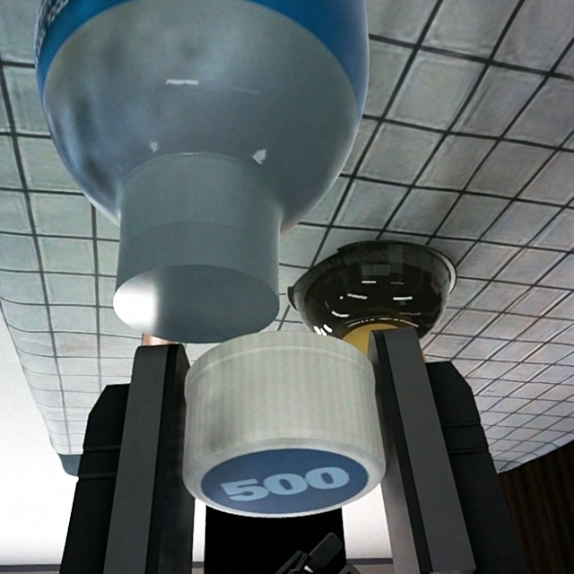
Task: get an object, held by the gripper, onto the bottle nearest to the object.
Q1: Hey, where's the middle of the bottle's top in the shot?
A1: (197, 308)

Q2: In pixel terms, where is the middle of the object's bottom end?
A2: (280, 384)

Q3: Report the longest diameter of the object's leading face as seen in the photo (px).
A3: 189

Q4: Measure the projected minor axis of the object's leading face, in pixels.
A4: 97

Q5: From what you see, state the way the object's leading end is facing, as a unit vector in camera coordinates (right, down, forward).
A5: [-0.05, -0.77, 0.64]

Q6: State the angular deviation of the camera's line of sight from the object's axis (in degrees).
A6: 60

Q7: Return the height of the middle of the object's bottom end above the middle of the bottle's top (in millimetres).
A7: 7.5

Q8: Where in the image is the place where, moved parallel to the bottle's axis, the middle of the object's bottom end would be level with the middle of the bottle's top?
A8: (278, 343)

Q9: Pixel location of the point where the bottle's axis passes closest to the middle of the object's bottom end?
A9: (196, 353)

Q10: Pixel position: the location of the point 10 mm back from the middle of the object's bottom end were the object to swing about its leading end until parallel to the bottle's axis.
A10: (282, 443)

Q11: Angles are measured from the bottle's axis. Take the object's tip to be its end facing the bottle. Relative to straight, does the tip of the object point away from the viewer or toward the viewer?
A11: away

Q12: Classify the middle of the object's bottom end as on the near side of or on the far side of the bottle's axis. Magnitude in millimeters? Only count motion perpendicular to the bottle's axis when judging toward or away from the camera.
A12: 12.4 mm to the far side

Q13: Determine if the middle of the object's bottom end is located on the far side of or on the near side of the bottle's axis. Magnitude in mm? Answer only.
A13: 12.4 mm to the far side
